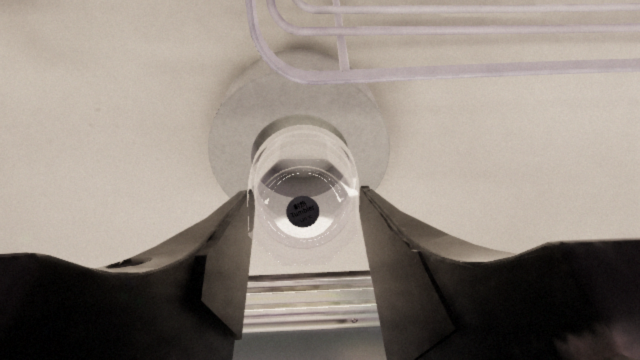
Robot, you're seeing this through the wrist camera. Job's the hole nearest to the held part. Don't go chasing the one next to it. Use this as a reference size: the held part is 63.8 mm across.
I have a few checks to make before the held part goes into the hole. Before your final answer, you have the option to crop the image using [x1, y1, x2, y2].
[140, 10, 490, 360]
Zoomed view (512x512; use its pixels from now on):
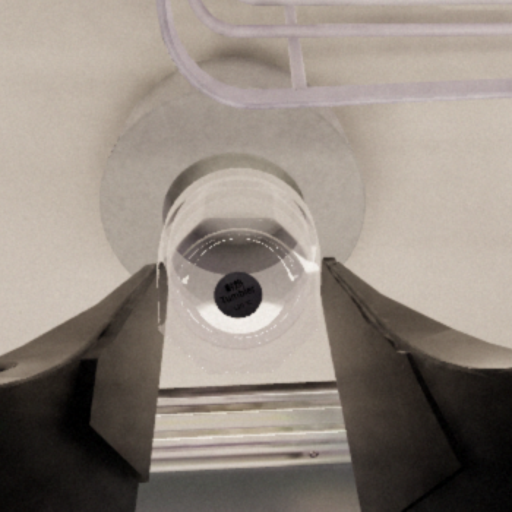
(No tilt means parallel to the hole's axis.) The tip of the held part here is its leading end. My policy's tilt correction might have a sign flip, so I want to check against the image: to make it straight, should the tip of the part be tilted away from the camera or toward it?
The tip should be tilted toward the camera.
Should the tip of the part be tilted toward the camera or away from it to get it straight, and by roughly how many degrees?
Toward the camera, 23°
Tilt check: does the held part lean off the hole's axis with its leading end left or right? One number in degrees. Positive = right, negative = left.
1
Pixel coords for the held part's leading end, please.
(240, 246)
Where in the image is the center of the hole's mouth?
(234, 219)
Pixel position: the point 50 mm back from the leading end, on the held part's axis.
(239, 277)
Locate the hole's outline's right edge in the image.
(305, 218)
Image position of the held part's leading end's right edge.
(316, 245)
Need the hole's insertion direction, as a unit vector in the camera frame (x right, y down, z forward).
[-0.05, -0.58, 0.82]
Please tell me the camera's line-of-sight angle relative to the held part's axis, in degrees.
11°
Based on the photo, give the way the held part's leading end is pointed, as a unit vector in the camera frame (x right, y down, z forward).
[-0.04, -0.20, 0.98]
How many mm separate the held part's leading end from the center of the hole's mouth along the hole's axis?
23.7 mm
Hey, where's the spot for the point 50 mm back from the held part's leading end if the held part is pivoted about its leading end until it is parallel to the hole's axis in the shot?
(241, 332)
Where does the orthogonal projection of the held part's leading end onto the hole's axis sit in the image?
(235, 249)
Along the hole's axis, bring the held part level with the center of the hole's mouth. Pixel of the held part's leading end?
(239, 216)
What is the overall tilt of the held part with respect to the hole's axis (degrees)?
23°
